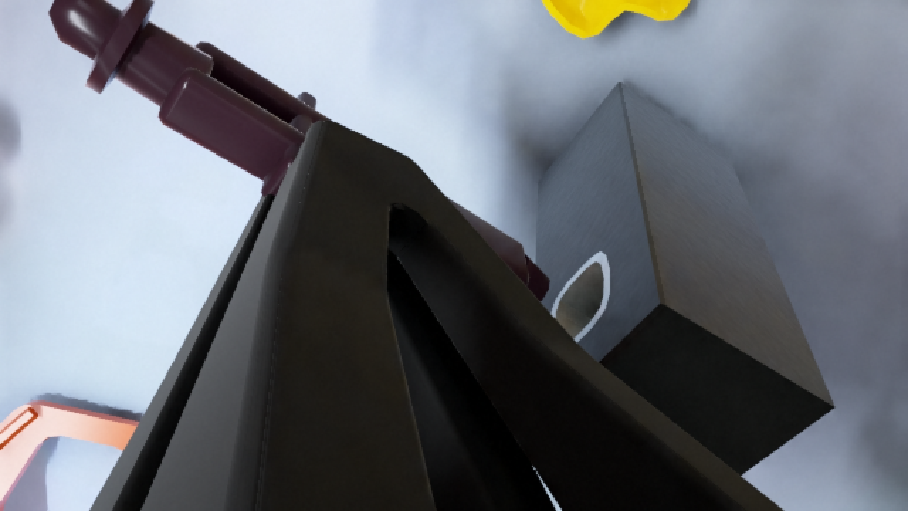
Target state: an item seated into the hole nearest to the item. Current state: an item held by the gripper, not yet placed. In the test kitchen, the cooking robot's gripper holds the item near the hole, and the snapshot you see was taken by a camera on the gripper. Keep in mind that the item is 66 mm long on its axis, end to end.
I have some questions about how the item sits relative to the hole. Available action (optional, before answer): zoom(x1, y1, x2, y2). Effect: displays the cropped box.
zoom(500, 240, 720, 460)
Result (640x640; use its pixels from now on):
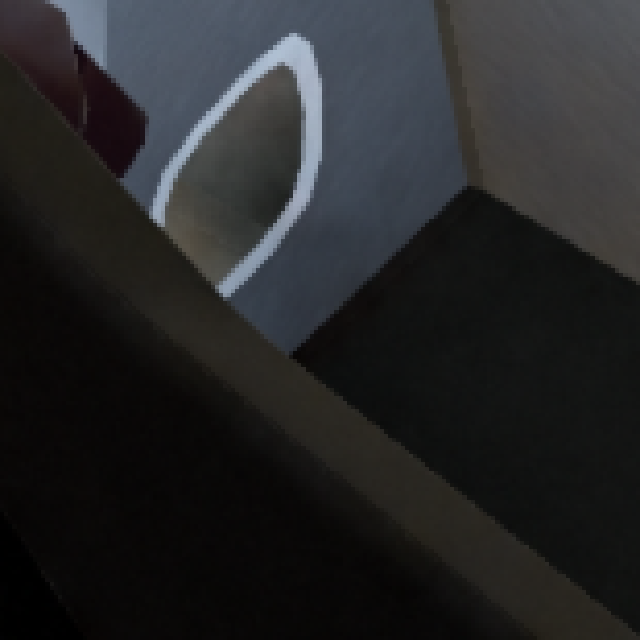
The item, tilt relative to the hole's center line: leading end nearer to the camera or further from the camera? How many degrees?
Further, 13°
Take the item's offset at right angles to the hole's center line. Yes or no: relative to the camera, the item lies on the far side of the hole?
No
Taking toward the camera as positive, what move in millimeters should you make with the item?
-2.4 mm
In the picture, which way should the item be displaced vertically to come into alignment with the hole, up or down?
Up
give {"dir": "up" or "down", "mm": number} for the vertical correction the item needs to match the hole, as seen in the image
{"dir": "up", "mm": 1.6}
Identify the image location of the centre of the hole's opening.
x=230, y=186
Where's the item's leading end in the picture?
x=106, y=151
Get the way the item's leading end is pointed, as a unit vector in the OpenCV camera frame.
[0.77, 0.46, 0.44]
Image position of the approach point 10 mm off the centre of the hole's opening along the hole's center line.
x=62, y=88
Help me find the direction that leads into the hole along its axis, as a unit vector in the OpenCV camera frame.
[0.85, 0.49, 0.22]
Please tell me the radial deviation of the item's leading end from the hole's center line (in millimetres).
2.9 mm
